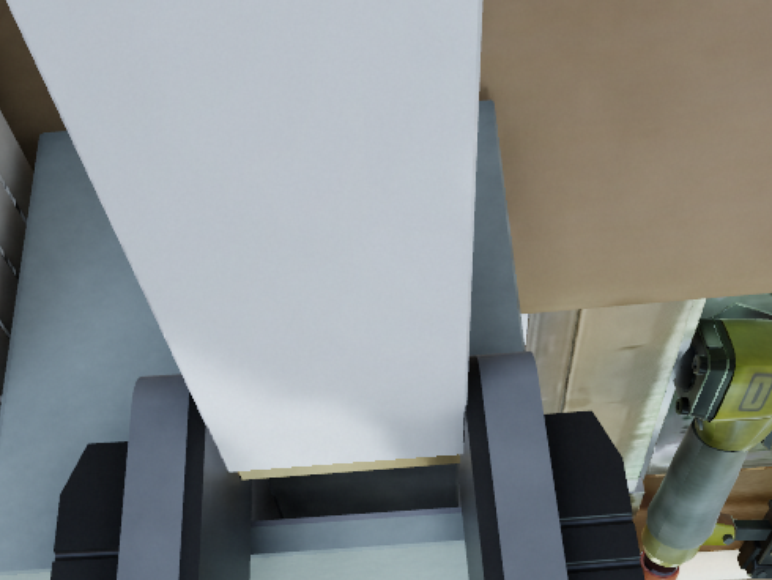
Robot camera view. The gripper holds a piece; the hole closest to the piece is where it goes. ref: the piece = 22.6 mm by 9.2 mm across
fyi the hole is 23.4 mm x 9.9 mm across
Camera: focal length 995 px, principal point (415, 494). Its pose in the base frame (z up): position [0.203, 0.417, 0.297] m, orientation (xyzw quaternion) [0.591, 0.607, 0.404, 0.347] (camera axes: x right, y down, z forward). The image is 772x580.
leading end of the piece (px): (350, 451)
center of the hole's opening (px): (356, 473)
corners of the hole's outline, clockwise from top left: (252, 441), (458, 427), (465, 506), (250, 521)
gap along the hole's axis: 8.3 mm
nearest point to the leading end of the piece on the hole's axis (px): (348, 437)
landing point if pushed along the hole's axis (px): (357, 487)

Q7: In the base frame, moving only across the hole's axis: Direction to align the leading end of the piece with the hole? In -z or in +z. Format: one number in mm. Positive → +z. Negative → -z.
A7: -1.7

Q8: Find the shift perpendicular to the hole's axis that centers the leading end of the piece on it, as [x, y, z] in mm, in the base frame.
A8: [0.0, -0.1, -1.7]

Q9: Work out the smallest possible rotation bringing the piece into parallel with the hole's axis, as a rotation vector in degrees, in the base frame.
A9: [0, -2, 1]

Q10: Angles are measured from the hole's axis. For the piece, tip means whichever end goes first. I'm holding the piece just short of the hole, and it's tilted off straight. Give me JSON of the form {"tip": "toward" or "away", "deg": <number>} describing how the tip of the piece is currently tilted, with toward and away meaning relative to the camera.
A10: {"tip": "away", "deg": 2}

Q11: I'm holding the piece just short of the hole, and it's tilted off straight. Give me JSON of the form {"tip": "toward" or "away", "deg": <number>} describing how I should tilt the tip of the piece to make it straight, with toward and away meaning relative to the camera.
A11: {"tip": "toward", "deg": 2}

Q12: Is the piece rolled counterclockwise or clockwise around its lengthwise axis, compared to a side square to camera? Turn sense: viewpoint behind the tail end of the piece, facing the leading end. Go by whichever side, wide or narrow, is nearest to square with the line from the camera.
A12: clockwise

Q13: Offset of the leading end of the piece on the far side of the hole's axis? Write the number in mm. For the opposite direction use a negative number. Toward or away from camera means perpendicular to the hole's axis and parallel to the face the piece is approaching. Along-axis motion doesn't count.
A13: -1.7

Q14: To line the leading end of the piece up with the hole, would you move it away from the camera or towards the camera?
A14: away

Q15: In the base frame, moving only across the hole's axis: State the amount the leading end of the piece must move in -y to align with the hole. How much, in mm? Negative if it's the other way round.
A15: 0.1
